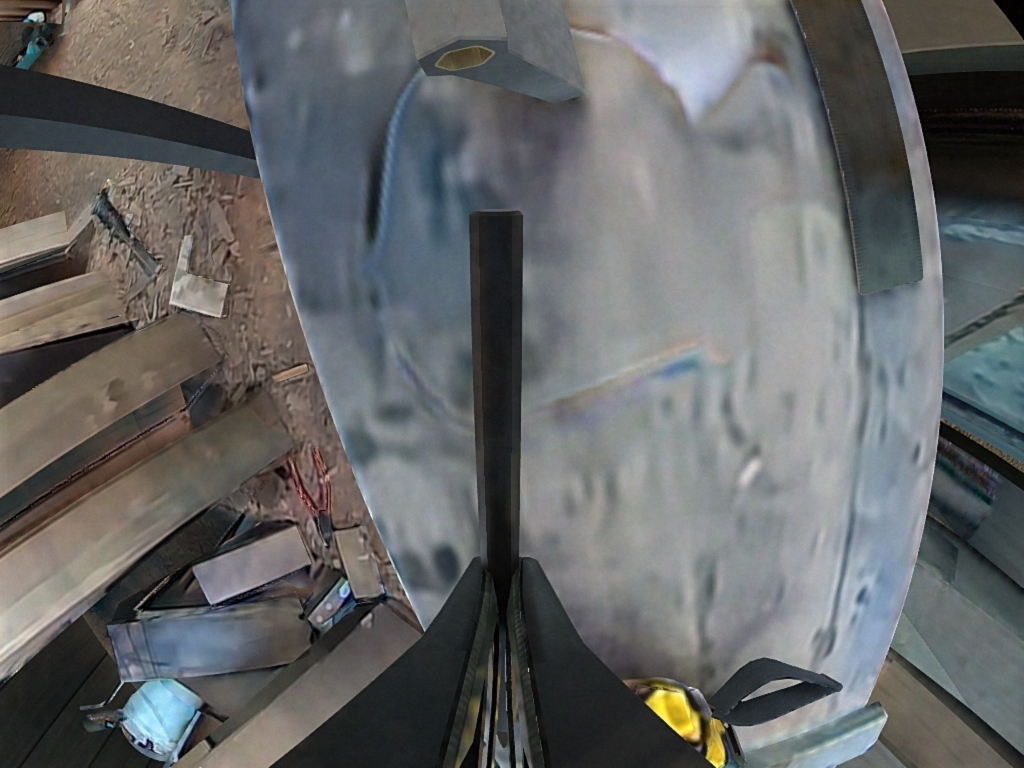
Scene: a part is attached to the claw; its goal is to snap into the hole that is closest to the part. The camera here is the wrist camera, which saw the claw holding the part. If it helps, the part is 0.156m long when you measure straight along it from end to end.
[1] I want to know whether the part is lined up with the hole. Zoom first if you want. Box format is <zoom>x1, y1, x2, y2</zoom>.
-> <zoom>250, 0, 790, 540</zoom>
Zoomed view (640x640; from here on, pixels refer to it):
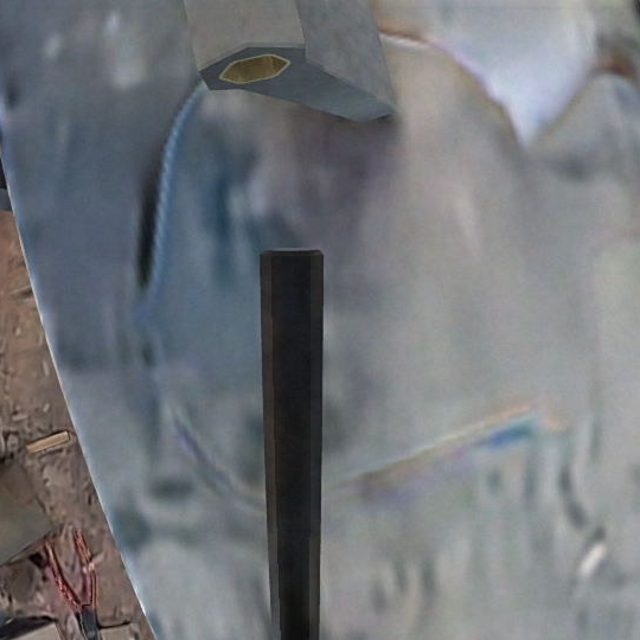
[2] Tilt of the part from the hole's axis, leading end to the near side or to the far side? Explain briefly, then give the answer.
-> If it were straight, the part would be seen about 86° from end-on
It's seen about 93° from end-on
Its back end leans 93 - 86 = 7° to the far side, so its leading end points to the near side
Final answer: near side
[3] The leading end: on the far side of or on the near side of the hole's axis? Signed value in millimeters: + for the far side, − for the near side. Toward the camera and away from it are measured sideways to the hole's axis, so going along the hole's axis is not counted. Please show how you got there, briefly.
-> Leading end at (291, 249), hole at (254, 69)
Gap along the axis ≈ 25.1 mm
Pushed straight in, it lands at (250, 55)
Its miss has a component of 15.0 px to the near side
Scale that way ≈ 3.0 px/mm
Offset = 15.0 / 3.0 = 5.0 mm
Final answer: -5.0
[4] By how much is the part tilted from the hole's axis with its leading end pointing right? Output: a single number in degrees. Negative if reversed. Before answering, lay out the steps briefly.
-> Leading end at (291, 249)
50 mm back along its center line: (295, 602)
If it were straight, that would be at (365, 622)
The difference has a component of 67.2 px left
At about 6.94 px/mm, that's 67.2 / 6.94 = 9.7 mm
Its back end leans asin(9.7 / 50) = 11° that way, so its leading end points right
Final answer: +11
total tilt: 14°
